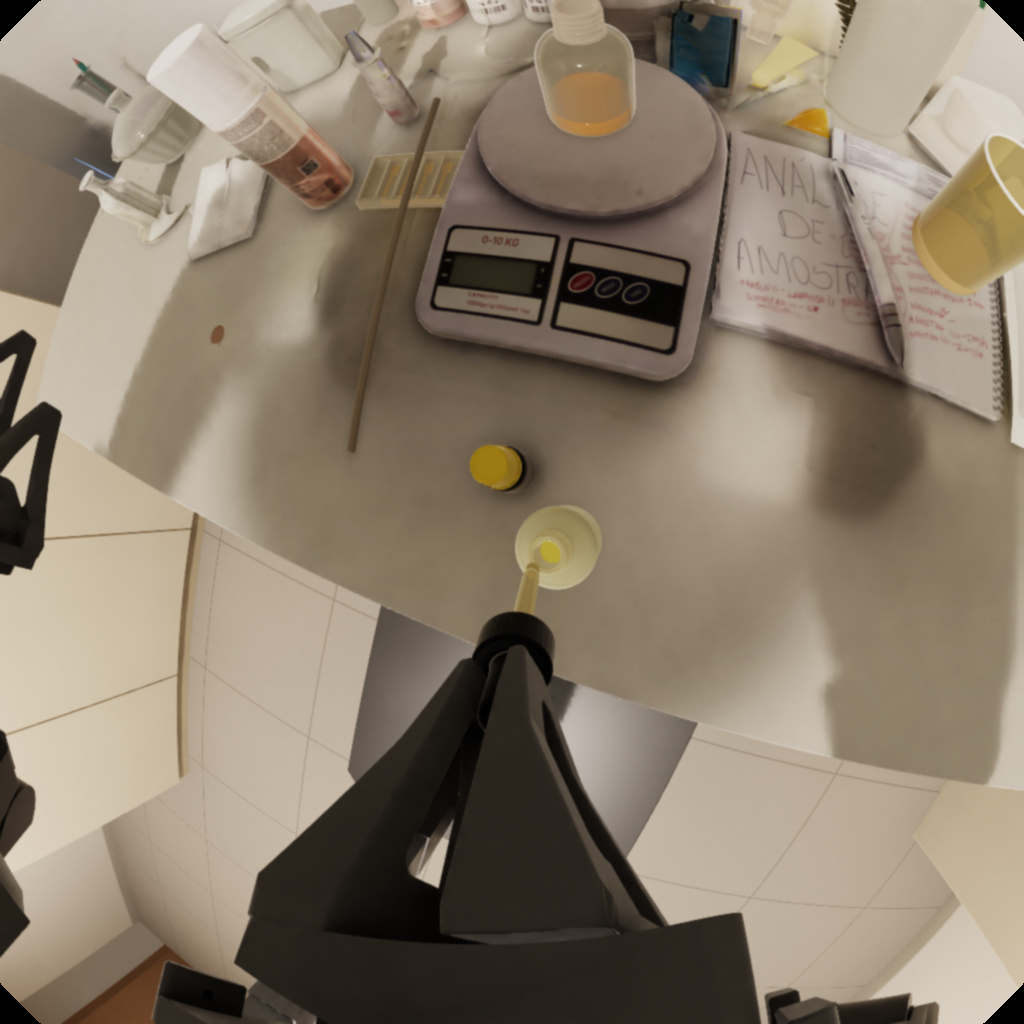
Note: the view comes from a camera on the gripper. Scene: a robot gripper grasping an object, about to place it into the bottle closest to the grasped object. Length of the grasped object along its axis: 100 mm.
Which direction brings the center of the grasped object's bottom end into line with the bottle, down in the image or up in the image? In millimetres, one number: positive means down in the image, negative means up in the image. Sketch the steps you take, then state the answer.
Leading end at (533, 566), bottle at (547, 554)
Gap along the axis ≈ 2.7 mm
Pushed straight in, it lands at (534, 565)
Its miss has a component of 11.3 px down in the image
Scale that way ≈ 2.36 px/mm
Offset = 11.3 / 2.36 = 4.8 mm
=> -4.8
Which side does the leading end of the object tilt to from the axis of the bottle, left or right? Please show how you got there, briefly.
Leading end at (533, 566)
50 mm back along its center line: (520, 626)
If it were straight, that would be at (503, 588)
The difference has a component of 16.2 px right
At about 3.07 px/mm, that's 16.2 / 3.07 = 5.3 mm
Its back end leans asin(5.3 / 50) = 6° that way, so its leading end points left
=> left
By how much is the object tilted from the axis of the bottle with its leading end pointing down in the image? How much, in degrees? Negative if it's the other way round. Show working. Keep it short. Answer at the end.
Leading end at (533, 566)
50 mm back along its center line: (520, 626)
If it were straight, that would be at (503, 588)
The difference has a component of 38.6 px down in the image
At about 3.05 px/mm, that's 38.6 / 3.05 = 12.7 mm
Its back end leans asin(12.7 / 50) = 15° that way, so its leading end points up in the image
=> -15
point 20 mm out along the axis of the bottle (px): (538, 560)
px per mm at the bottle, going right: 2.4
